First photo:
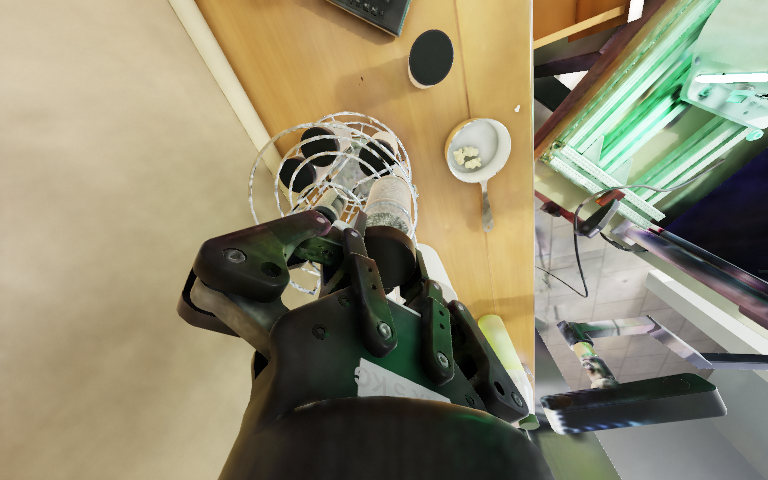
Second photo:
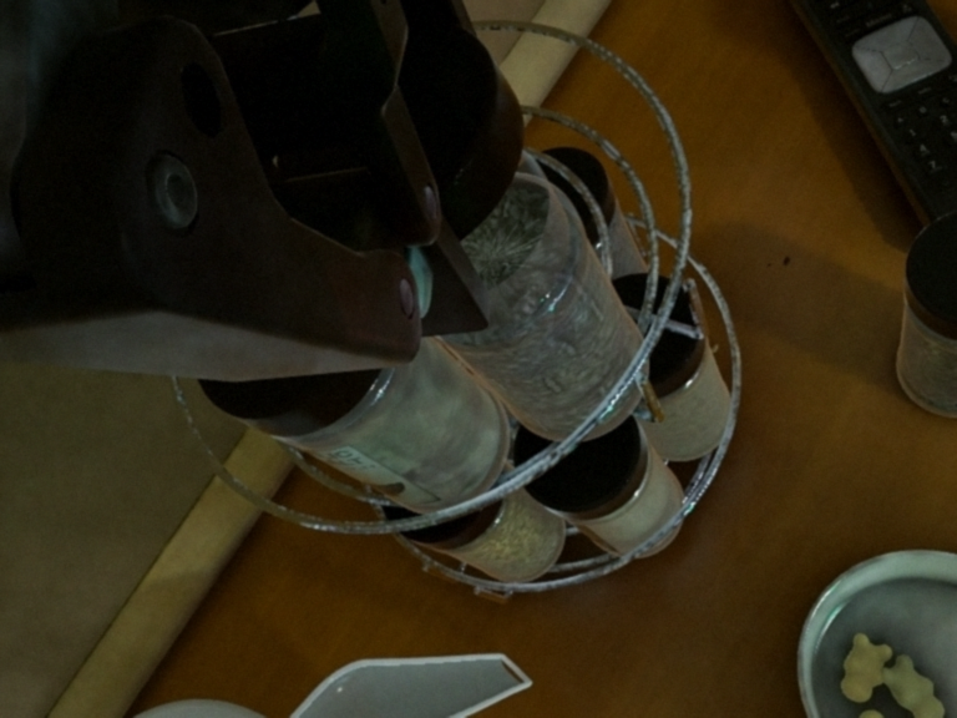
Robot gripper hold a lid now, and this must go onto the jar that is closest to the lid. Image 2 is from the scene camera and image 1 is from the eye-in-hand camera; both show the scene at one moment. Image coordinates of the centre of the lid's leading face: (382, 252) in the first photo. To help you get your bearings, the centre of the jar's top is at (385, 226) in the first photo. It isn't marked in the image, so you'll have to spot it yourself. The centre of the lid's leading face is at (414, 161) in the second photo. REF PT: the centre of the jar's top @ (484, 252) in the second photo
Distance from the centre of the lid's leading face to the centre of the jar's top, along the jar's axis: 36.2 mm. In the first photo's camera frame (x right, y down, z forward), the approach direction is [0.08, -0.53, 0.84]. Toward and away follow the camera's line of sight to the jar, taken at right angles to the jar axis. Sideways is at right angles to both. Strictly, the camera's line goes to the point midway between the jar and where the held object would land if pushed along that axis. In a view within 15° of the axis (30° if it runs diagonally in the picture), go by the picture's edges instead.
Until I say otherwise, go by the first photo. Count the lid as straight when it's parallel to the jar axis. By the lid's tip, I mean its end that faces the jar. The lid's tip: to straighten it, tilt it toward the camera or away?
Away, by 3°.
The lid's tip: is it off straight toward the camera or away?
Toward, by 3°.
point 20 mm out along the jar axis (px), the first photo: (383, 239)
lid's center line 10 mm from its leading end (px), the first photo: (381, 262)
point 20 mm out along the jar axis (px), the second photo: (448, 204)
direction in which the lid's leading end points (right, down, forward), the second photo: [0.42, 0.36, 0.83]
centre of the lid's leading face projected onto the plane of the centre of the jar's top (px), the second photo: (485, 256)
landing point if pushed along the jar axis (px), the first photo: (386, 227)
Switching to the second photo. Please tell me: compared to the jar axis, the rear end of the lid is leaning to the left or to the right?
left
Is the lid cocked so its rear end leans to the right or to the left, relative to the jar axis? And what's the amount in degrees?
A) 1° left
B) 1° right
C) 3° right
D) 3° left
D
